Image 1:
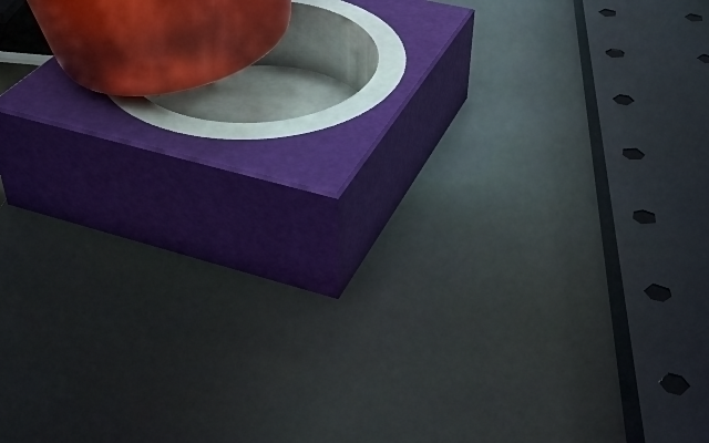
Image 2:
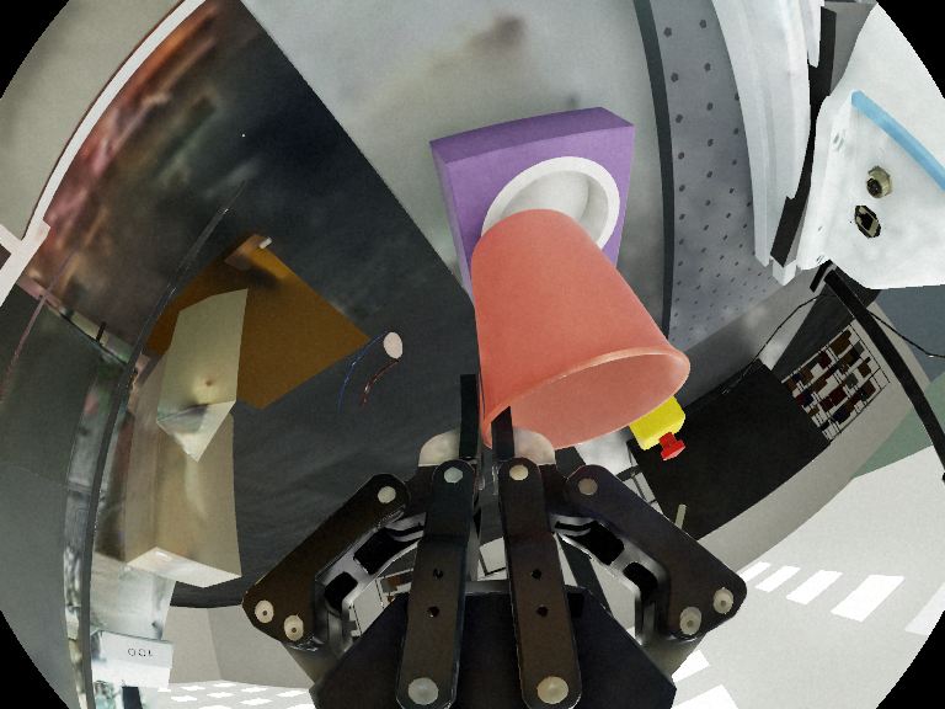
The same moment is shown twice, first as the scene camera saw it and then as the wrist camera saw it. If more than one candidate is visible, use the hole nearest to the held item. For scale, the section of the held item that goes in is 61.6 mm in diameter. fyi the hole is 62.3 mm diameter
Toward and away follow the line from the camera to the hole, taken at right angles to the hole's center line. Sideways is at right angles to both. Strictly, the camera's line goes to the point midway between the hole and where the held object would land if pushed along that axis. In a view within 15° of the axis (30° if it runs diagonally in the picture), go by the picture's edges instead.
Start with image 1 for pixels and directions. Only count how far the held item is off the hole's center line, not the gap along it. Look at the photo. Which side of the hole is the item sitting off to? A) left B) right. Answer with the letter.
A

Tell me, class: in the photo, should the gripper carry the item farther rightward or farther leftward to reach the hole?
It should carry it farther rightward.

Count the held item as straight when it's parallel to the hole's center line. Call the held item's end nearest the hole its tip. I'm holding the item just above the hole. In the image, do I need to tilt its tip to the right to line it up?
No

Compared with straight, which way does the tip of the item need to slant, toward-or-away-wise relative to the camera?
Away from the camera

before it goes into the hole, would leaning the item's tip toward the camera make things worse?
yes

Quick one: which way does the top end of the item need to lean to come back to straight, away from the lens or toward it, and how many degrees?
Toward the lens, 2°
